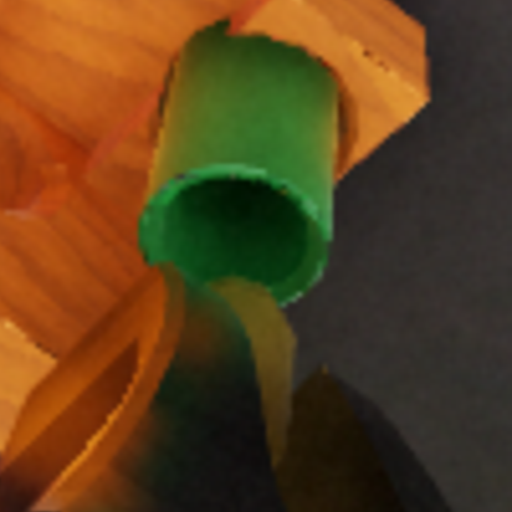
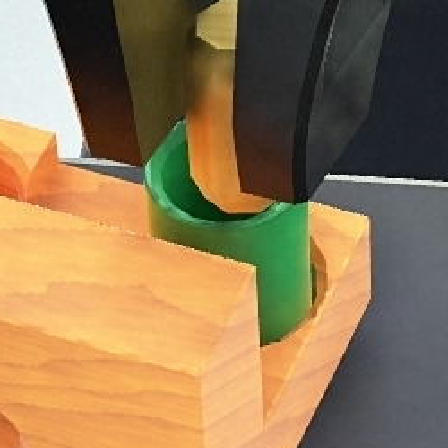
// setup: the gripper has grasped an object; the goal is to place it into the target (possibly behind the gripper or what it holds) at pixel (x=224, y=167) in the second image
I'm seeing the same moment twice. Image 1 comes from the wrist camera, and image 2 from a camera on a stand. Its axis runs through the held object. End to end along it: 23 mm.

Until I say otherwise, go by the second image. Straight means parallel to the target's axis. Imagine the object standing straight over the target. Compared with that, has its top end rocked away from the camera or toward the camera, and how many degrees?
Away from the camera, 4.4 degrees.

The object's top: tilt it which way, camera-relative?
Toward the camera.

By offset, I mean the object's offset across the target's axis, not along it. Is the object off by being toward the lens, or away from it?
Toward the lens, 6 mm.

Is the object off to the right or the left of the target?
It's off to the right.

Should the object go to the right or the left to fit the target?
It should go to the left.

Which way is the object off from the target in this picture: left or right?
right
